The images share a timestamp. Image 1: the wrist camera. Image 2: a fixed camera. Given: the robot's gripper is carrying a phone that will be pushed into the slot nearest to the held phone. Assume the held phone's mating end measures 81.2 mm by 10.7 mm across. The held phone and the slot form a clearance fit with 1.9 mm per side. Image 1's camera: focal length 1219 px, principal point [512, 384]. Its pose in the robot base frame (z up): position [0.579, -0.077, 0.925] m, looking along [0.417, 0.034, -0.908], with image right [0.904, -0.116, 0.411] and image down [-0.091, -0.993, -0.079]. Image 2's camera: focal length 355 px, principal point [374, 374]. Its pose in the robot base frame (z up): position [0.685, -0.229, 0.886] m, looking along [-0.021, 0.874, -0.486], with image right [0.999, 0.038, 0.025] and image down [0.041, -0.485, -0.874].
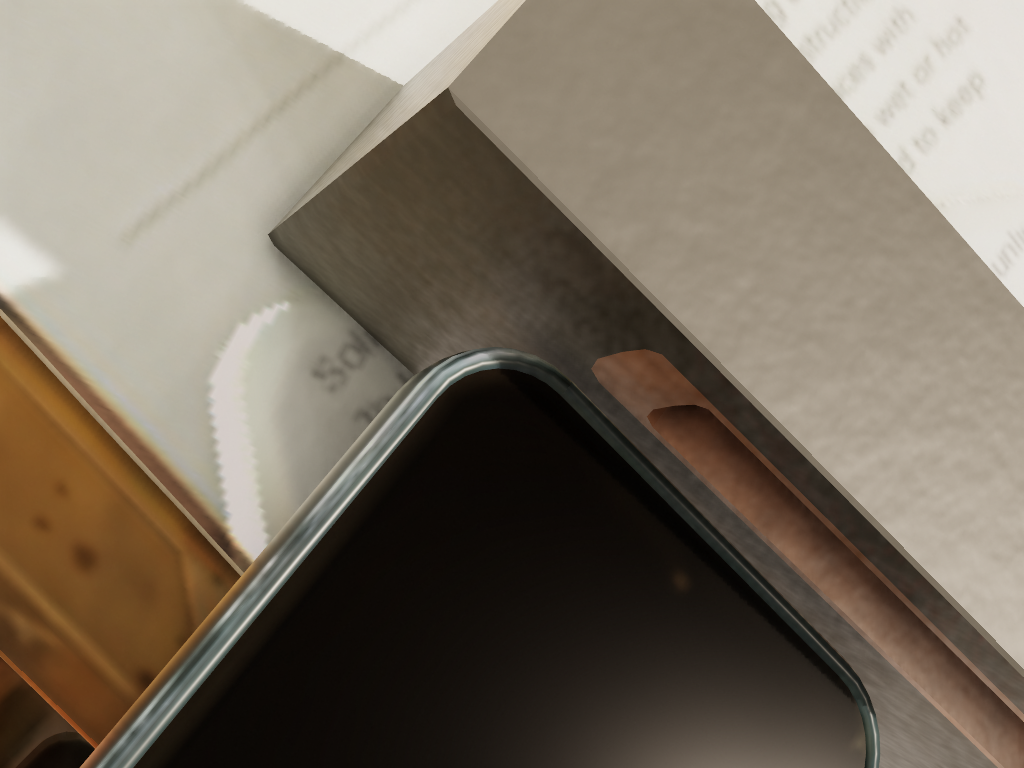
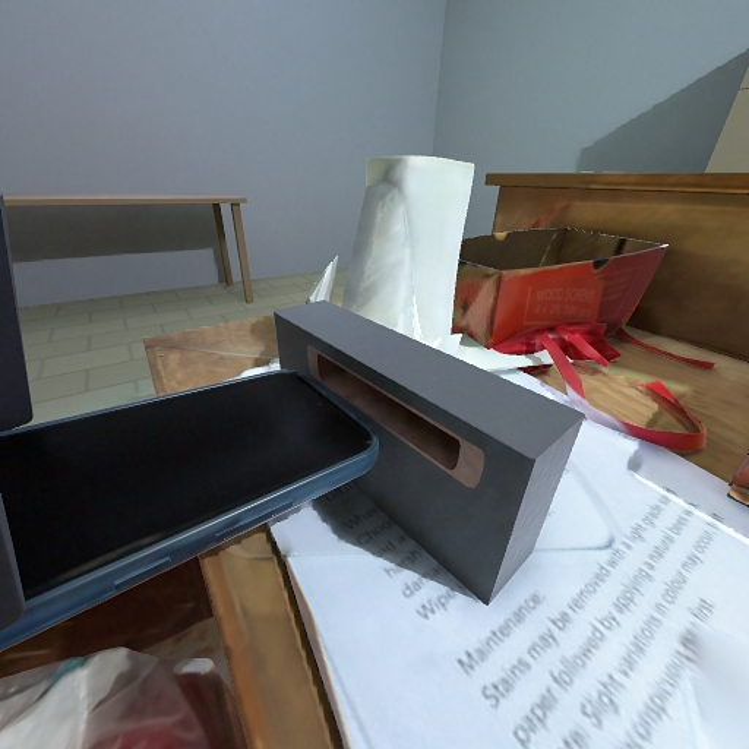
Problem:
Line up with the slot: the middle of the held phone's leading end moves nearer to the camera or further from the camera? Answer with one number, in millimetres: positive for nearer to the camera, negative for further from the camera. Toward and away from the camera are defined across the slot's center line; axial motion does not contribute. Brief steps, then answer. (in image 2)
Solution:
Image 2: leading end at [335, 406], slot at [374, 403]
Image 1: leading end at [696, 524], slot at [896, 631]
Let g be the gap along the axis, d the offset away from image 2's camera, and s the offset downward in image 2
s ≈ -5.9 mm
In image 2 it looks 17.3 mm out along the axis: 0.83 g + 0.56 d + 0.01 s = 17.3
In image 1 it looks -27.0 mm across the axis (right is positive): -1.0 d + 0.05 s = -27.0
Solving: g = 2.9 mm, d = 26.7 mm
Answer: 26.7

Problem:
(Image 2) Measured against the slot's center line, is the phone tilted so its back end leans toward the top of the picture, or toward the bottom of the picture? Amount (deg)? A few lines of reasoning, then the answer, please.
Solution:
Leading end at [335, 406]
50 mm back along its center line: [226, 441]
If it were straight, that would be at [229, 452]
The difference has a component of 10.6 px toward the top of the picture
At about 2.59 px/mm, that's 10.6 / 2.59 = 4.1 mm
Its back end leans asin(4.1 / 50) = 5° that way, so its leading end points toward the bottom of the picture
Answer: up, 5°

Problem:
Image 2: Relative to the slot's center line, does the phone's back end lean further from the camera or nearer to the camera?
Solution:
nearer
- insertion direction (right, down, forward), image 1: [0.58, -0.75, 0.33]
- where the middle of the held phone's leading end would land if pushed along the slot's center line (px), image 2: [340, 404]
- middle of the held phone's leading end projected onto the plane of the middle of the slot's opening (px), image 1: [709, 506]

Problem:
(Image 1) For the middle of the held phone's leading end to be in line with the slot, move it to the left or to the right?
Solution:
right

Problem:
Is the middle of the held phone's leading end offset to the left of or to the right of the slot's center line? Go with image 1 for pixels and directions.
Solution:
left
